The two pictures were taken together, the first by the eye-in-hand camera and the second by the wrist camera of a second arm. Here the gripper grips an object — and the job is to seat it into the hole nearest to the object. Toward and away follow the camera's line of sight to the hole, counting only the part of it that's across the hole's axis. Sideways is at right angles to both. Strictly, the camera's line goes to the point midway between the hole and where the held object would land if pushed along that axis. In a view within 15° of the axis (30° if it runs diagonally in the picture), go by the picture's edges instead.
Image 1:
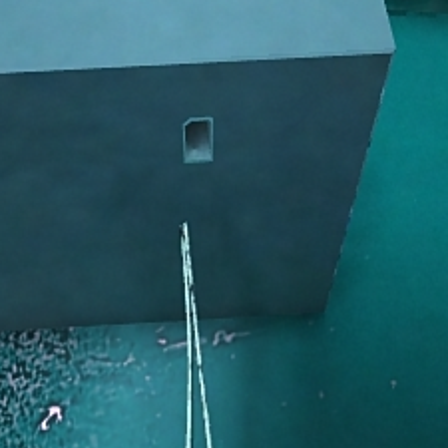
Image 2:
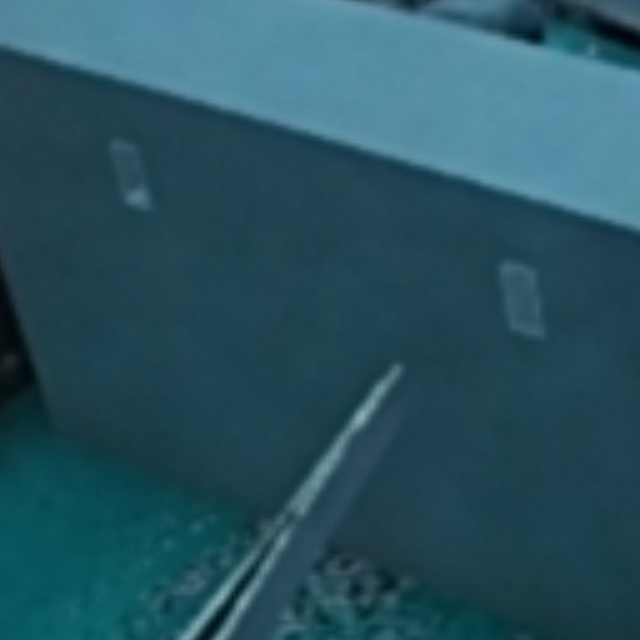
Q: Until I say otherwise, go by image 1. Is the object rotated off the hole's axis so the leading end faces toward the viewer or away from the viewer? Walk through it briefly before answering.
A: If it were straight, the object would be seen about 53° from end-on
It's seen about 69° from end-on
Its tail end leans 69 - 53 = 16° away from the viewer, so its leading end points toward the viewer
Final answer: Toward
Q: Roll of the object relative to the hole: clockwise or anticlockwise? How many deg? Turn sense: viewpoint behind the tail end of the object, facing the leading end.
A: 2 degrees anticlockwise
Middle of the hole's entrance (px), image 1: (198, 140)
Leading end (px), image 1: (184, 229)
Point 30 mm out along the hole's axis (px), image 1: (209, 286)
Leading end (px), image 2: (406, 378)
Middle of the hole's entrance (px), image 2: (521, 298)
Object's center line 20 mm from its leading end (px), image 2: (316, 510)
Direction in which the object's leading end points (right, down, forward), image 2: [0.47, -0.79, 0.39]
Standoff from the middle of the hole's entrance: 19.1 mm
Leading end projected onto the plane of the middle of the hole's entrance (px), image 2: (498, 289)
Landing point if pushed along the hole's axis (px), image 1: (178, 140)
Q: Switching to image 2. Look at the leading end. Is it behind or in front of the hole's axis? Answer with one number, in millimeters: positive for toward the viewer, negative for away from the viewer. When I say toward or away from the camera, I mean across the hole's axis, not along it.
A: -2.0
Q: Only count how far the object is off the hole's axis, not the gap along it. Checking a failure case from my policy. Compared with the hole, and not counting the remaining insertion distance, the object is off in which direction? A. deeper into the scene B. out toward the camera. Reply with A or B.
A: A
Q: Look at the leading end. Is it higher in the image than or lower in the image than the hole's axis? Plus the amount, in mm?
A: 2.8 mm higher
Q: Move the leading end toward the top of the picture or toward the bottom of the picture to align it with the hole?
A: Down
